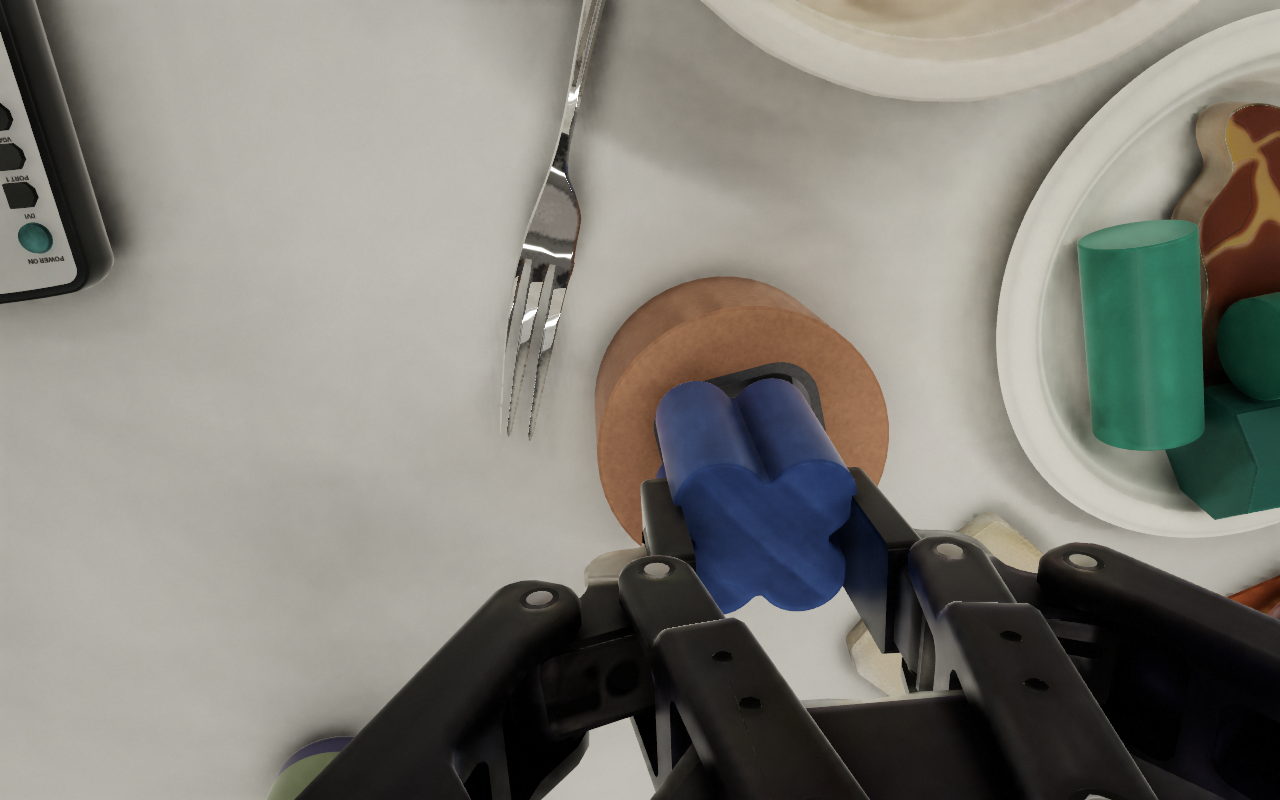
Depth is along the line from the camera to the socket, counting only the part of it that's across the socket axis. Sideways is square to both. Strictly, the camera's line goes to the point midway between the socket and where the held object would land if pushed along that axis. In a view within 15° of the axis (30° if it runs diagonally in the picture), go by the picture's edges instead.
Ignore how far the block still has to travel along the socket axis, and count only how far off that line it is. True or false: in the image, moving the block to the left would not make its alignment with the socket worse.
False
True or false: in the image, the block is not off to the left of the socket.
False
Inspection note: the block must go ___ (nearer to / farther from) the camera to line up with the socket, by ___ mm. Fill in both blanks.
Farther from, 7.9 mm
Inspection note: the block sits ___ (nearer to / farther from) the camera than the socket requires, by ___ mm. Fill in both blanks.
Nearer to, 7.9 mm
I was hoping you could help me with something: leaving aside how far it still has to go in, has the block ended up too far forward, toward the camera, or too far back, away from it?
forward
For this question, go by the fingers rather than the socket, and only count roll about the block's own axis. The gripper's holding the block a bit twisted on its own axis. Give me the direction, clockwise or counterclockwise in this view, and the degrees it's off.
Clockwise, 1.8°
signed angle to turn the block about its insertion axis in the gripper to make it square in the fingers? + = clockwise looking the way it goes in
-1.8°
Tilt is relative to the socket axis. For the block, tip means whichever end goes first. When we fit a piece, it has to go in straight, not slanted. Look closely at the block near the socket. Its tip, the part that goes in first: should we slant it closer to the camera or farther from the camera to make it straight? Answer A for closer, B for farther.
B
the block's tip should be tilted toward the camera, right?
no
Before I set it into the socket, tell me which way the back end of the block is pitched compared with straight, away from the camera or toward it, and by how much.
Away from the camera by 5.9°
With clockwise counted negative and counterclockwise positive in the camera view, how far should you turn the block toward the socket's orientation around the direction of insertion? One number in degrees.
+13.6°
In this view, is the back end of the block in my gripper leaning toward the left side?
Yes
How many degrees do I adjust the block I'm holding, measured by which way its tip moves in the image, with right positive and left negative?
-2.6°
